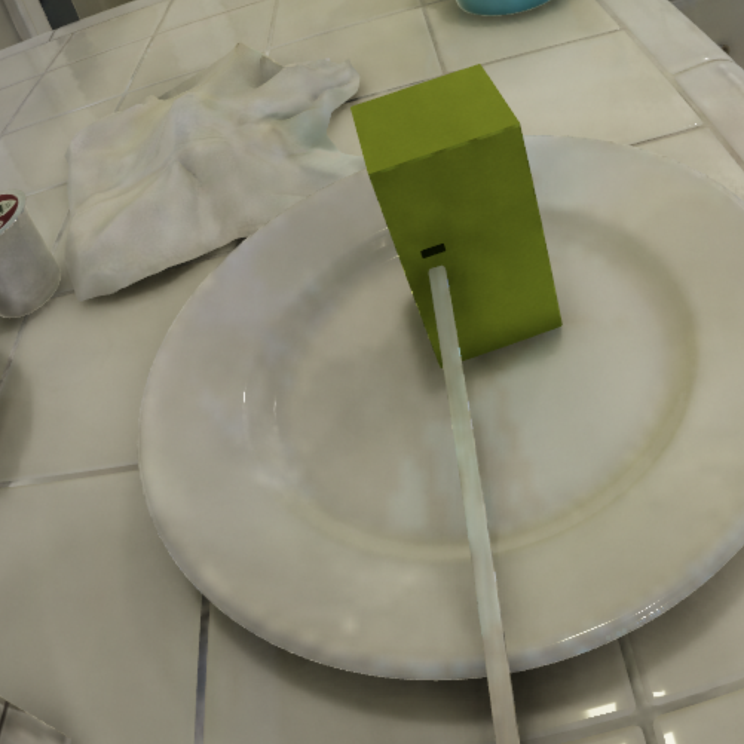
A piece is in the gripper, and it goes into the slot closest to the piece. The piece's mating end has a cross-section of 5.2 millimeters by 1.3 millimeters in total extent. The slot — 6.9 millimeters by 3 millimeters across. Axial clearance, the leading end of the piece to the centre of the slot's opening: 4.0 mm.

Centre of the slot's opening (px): [433, 251]
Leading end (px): [436, 268]
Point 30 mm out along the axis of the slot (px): [458, 322]
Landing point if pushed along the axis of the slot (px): [433, 259]
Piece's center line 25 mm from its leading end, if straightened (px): [457, 329]
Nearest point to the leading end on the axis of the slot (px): [436, 259]

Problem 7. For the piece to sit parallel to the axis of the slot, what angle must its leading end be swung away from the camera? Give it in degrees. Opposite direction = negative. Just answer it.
14

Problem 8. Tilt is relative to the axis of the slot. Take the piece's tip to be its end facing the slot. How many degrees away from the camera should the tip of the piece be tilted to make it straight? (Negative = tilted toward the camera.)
14°

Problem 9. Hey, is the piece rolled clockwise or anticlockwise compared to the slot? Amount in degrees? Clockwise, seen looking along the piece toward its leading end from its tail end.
6° anticlockwise

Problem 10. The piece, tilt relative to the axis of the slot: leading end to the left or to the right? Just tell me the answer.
Right

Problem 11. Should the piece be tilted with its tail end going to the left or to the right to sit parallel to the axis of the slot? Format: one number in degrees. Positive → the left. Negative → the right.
-9

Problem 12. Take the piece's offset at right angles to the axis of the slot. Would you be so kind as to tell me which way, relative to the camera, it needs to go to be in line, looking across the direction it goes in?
Toward the camera

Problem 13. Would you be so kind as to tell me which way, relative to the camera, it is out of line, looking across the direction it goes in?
Away from the camera
